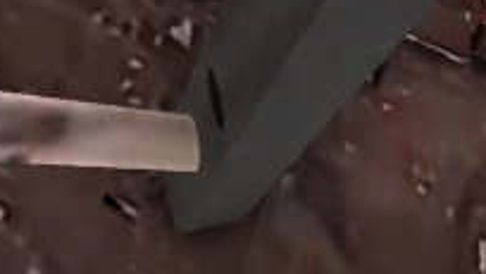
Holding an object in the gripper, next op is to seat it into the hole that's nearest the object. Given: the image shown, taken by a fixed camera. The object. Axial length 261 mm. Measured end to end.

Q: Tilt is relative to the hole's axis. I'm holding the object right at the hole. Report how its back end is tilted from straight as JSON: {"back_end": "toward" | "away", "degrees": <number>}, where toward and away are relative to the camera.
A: {"back_end": "toward", "degrees": 14}
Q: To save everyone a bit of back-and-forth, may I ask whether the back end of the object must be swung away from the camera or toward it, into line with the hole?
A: Away
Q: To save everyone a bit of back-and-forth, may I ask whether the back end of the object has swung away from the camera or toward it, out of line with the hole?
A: Toward
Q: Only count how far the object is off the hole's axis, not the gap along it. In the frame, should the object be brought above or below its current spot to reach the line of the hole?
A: Above
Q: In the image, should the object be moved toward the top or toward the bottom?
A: Top
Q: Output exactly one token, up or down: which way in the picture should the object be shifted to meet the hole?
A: up
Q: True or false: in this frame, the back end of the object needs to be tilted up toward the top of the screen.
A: False
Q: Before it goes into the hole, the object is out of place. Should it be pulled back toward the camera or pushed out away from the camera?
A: Pushed out
